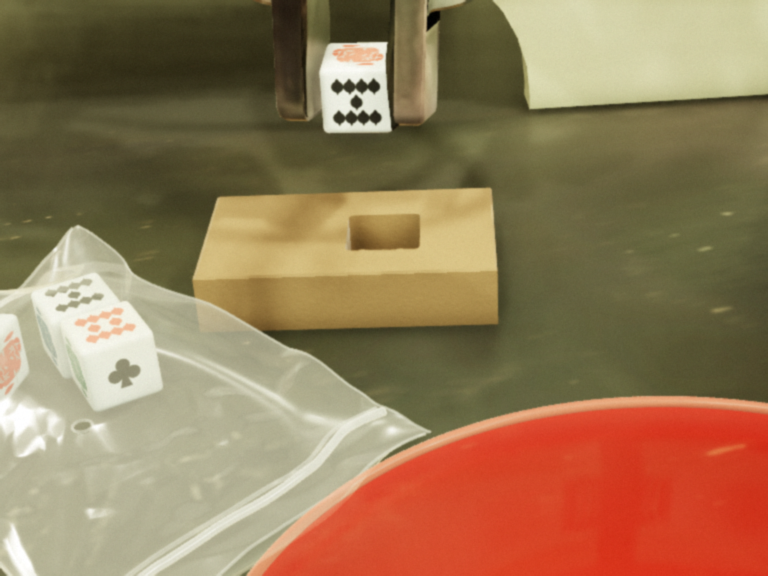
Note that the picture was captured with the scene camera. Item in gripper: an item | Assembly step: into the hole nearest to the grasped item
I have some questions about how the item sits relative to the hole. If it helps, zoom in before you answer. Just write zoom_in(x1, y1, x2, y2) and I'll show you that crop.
zoom_in(200, 0, 500, 300)
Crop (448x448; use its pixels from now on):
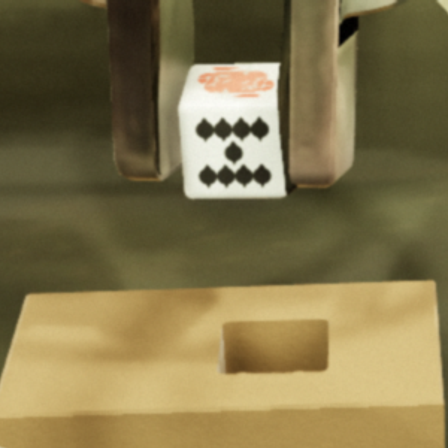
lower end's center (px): (241, 178)
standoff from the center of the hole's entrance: 26.8 mm
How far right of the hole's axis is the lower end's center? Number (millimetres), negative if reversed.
-3.3
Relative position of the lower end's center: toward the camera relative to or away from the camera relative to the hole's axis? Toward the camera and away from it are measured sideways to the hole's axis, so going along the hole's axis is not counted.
away
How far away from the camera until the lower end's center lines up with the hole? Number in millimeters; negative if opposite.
-5.1
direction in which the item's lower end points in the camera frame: [0.06, 0.85, 0.53]
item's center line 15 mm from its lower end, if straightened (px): (234, 85)
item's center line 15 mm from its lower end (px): (234, 86)
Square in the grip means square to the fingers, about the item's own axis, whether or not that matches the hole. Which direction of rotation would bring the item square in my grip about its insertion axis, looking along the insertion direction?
Clockwise
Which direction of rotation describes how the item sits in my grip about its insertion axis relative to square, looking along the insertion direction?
Counterclockwise
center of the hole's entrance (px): (273, 346)
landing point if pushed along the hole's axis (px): (252, 332)
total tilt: 1°
